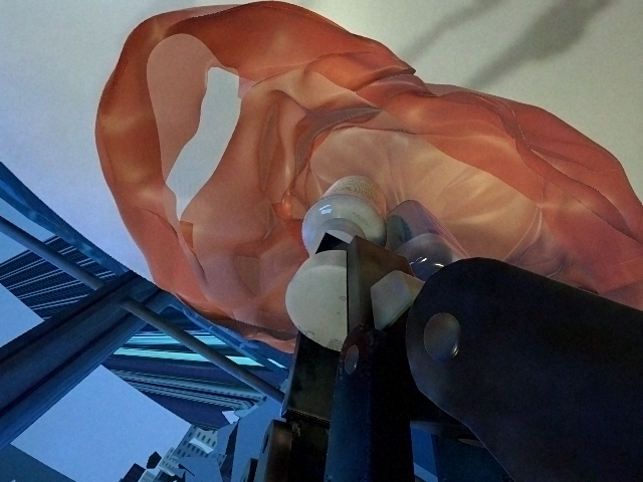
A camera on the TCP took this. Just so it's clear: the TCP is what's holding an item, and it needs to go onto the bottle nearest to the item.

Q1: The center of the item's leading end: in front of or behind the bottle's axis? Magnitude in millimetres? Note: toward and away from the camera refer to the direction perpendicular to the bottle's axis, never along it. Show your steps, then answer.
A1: Leading end at (341, 293), bottle at (335, 255)
Gap along the axis ≈ 35.2 mm
Pushed straight on, it lands at (353, 250)
Its miss has a component of 10.0 px toward the viewer
Scale that way ≈ 1.54 px/mm
Offset = 10.0 / 1.54 = 6.5 mm
Answer: 6.5 mm in front
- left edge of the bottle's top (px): (308, 246)
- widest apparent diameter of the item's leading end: 100 px
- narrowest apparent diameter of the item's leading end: 77 px
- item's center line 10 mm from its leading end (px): (336, 311)
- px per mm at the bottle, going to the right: 1.8
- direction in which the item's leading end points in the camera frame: [0.28, -0.42, 0.86]
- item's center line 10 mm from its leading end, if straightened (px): (336, 312)
